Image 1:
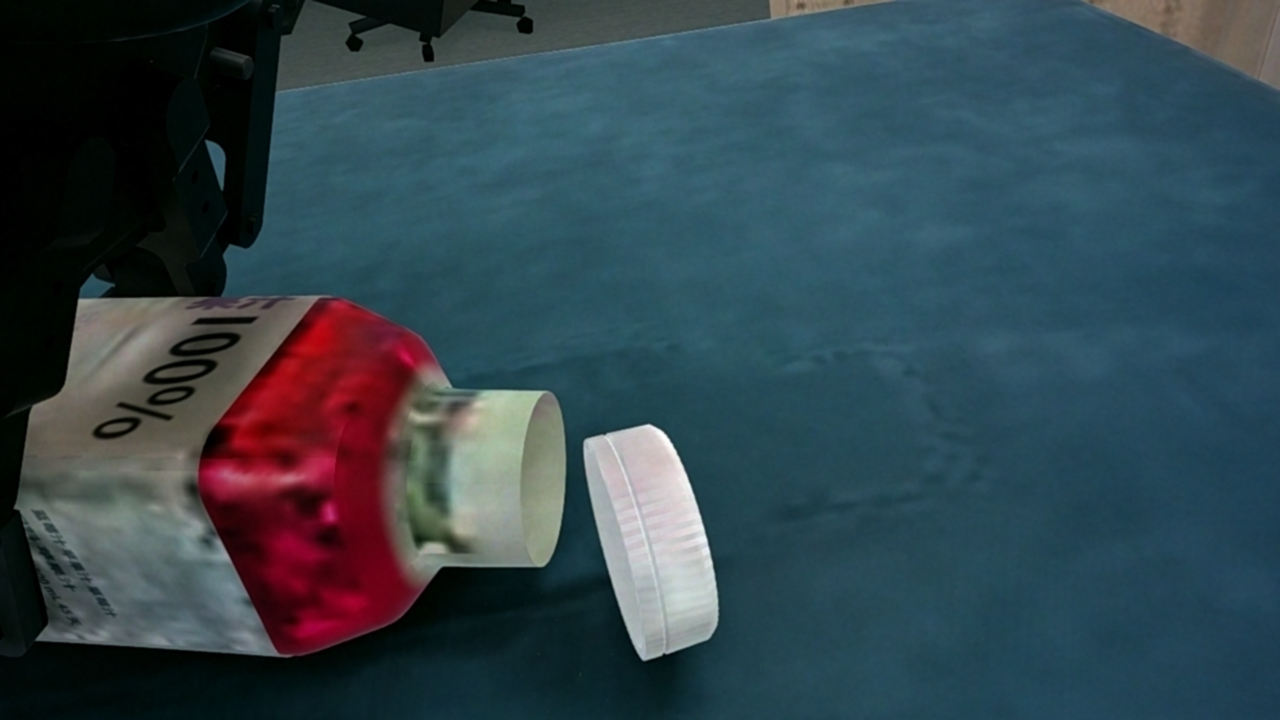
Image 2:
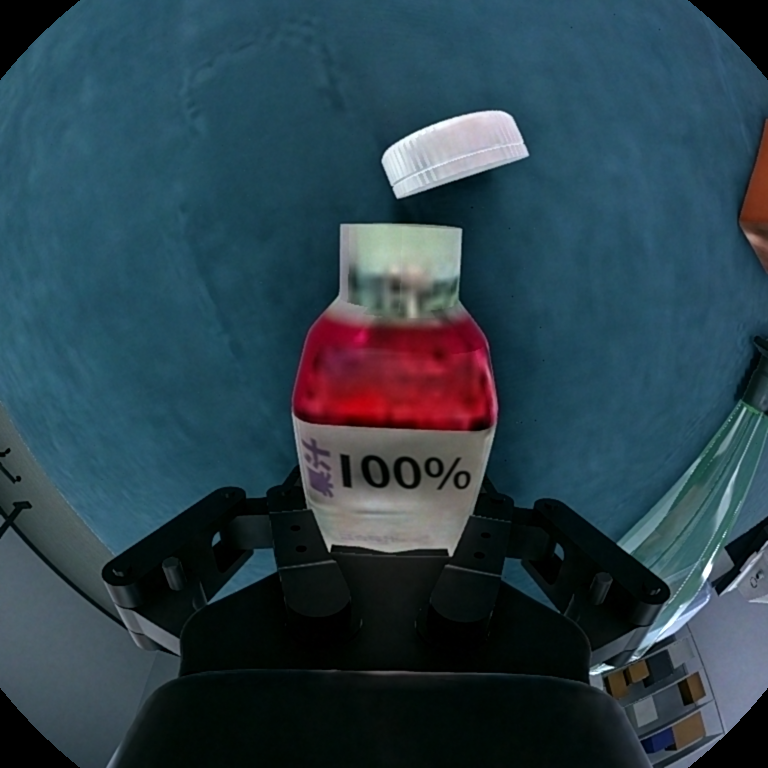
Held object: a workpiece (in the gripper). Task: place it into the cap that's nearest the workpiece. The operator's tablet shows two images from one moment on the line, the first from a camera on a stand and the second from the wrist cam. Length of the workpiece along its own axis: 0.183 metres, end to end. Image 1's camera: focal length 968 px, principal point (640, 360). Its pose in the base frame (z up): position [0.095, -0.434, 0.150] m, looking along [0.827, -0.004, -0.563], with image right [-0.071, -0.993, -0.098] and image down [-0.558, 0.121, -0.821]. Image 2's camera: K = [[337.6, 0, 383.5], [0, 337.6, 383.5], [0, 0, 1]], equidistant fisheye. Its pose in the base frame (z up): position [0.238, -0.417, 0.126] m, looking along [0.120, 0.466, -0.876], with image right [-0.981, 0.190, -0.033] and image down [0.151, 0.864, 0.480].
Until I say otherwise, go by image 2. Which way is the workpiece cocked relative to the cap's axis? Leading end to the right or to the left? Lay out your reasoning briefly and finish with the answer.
Leading end at (401, 223)
50 mm back along its center line: (395, 382)
If it were straight, that would be at (457, 373)
The difference has a component of 60.8 px to the left
At about 3.02 px/mm, that's 60.8 / 3.02 = 20.1 mm
Its tail end leans asin(20.1 / 50) = 24° that way, so its leading end points to the right
So: right
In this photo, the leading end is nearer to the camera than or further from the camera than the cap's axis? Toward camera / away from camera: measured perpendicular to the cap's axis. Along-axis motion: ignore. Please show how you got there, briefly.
Image 2: leading end at (401, 223), cap at (462, 174)
Image 1: leading end at (547, 478), cap at (614, 547)
Let g be the gap along the axis, d the offset away from image 2's camera, and s the offset to the right in image 2
s ≈ -21.1 mm
In image 2 it looks 7.3 mm out along the axis: 1.0 g + 0.05 d = 7.3
In image 1 it looks -15.9 mm across the axis (down is positive): 0.78 d + 0.62 s = -15.9
Solving: g = 7.5 mm, d = -3.6 mm
So: nearer
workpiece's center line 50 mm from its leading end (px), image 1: (304, 473)
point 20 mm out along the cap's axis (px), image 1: (501, 578)
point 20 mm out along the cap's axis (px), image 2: (485, 239)
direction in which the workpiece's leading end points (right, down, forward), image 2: [0.02, -0.87, -0.49]
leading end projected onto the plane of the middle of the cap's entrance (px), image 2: (390, 199)
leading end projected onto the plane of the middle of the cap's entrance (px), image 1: (585, 468)
